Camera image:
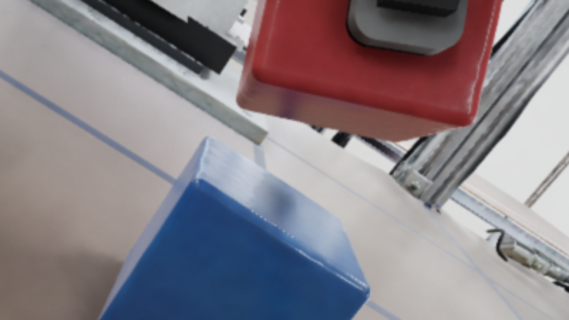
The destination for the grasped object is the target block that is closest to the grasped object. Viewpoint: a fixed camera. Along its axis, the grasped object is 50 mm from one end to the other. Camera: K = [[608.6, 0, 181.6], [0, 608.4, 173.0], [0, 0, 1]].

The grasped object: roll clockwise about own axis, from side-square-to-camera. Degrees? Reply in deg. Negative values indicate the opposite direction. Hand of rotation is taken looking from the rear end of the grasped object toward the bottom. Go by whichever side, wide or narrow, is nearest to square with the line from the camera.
-12
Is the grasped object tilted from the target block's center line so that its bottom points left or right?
right
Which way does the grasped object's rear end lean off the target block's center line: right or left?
left
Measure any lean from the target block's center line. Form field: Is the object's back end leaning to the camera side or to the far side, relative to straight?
The back end leans 15° to the far side.
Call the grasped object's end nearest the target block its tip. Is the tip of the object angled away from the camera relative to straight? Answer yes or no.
no
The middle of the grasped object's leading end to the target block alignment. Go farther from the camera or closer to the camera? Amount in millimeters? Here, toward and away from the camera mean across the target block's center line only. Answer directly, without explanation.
farther, 2.2 mm
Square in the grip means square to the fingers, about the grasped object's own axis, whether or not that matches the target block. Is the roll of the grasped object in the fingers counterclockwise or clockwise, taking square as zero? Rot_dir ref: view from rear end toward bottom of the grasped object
clockwise
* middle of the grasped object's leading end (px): (335, 117)
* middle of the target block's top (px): (280, 200)
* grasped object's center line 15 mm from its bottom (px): (348, 59)
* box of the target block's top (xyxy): [195, 131, 375, 290]
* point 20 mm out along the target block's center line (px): (325, 138)
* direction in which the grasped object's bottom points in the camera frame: [-0.22, 0.98, -0.02]
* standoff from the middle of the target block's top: 26.0 mm
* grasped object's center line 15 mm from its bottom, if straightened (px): (372, 66)
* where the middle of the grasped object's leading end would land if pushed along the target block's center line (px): (276, 199)
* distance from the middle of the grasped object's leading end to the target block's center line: 2.4 mm
